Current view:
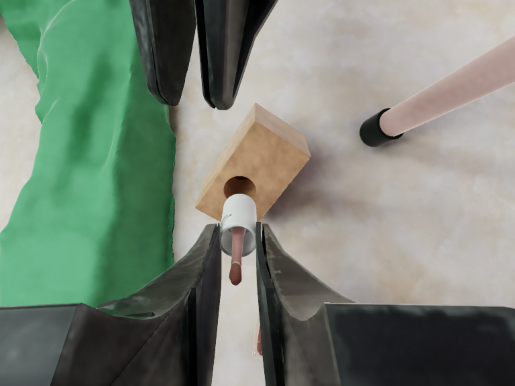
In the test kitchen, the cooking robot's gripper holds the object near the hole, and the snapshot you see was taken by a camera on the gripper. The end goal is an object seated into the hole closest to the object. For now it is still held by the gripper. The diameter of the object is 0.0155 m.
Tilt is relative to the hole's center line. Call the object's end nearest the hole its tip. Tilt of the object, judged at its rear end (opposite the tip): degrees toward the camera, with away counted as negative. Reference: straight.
7°
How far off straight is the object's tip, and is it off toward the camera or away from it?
7°, away from the camera
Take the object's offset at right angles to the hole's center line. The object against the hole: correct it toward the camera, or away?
away
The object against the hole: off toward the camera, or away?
toward the camera
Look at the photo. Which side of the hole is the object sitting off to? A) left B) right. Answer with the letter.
B
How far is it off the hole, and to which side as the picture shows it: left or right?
1 mm to the right
